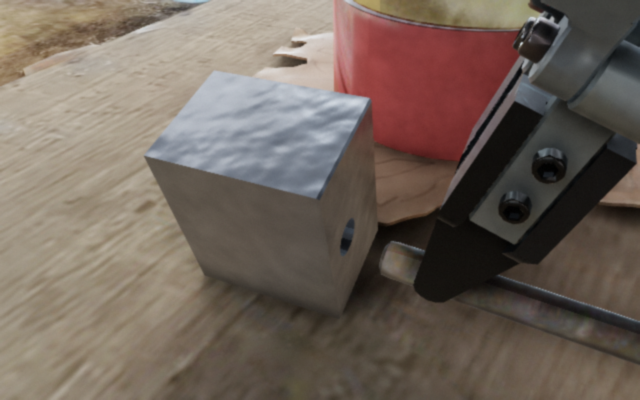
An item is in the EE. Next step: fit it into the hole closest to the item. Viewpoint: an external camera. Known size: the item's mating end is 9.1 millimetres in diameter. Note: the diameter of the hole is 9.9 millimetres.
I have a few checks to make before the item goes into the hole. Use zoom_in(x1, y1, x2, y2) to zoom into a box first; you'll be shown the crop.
zoom_in(340, 180, 440, 280)
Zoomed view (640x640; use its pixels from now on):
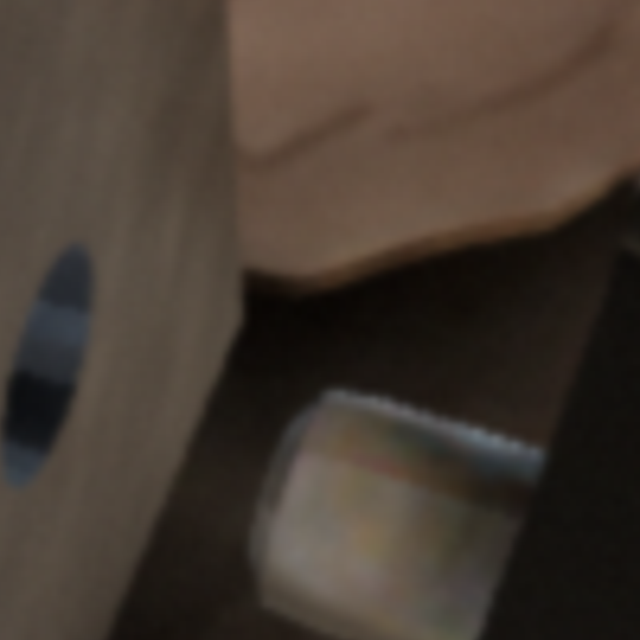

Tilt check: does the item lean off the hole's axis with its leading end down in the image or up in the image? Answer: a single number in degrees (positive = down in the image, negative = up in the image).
-3

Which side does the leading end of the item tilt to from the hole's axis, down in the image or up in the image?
up

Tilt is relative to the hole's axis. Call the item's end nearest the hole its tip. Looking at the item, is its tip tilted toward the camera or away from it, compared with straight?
toward

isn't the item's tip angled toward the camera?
yes

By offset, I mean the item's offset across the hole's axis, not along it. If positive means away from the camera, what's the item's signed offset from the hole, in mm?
+2.8 mm

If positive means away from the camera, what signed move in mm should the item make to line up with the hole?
-2.8 mm

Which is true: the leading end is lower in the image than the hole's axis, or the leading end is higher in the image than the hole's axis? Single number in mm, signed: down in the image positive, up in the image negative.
+2.3

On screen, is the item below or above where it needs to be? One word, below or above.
below
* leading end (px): (273, 488)
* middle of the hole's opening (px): (48, 366)
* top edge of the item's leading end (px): (309, 380)
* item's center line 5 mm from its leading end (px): (396, 530)
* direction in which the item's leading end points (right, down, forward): [-0.91, -0.29, 0.28]
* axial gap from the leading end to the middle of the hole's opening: 9.3 mm
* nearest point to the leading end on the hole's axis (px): (274, 427)
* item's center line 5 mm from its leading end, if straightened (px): (397, 522)
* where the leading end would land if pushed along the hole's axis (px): (51, 427)
